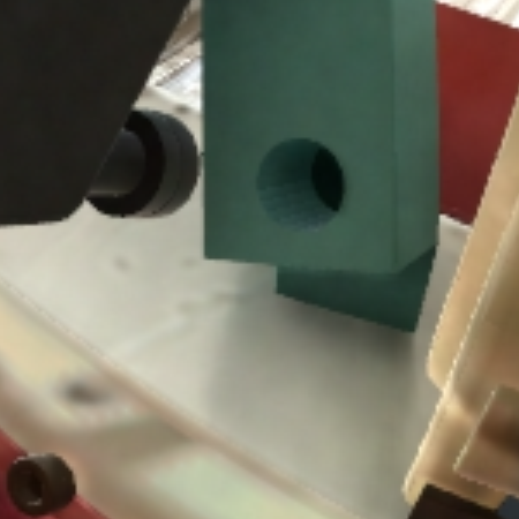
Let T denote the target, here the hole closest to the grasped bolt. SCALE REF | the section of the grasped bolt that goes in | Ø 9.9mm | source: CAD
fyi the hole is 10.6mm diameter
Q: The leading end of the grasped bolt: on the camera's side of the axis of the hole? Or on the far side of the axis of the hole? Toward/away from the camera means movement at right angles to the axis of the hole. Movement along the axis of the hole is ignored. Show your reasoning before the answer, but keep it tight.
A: Leading end at [156, 165], hole at [299, 185]
Gap along the axis ≈ 18.6 mm
Pushed straight in, it lands at [247, 156]
Its miss has a component of 47.1 px away from the camera
Scale that way ≈ 7.97 px/mm
Offset = 47.1 / 7.97 = 5.9 mm
Final answer: Far side
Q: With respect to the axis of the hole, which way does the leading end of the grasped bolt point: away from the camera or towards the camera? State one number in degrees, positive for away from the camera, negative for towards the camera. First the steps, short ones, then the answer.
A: If it were straight, the grasped bolt would be seen about 35° from end-on
It's seen about 33° from end-on
Its rear end leans 35 - 33 = 2° towards the camera, so its leading end points away from the camera
Final answer: 2
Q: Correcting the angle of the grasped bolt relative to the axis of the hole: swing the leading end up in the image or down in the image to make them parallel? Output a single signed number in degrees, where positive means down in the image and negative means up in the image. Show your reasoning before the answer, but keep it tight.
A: Leading end at [156, 165]
10 mm back along its center line: [89, 159]
If it were straight, that would be at [88, 170]
The difference has a component of 11.0 px up in the image
At about 12.13 px/mm, that's 11.0 / 12.13 = 0.9 mm
Its rear end leans asin(0.9 / 10) = 5° that way, so its leading end points down in the image
Final answer: -5
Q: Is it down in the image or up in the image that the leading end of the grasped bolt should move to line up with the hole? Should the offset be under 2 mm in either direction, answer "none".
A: Down
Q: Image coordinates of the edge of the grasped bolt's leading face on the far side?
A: [113, 171]
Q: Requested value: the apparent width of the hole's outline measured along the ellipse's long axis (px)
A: 95
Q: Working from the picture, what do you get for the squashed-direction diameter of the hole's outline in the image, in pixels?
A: 87
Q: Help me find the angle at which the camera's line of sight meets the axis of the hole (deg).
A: 24
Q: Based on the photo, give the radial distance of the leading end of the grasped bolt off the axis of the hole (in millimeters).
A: 7.2
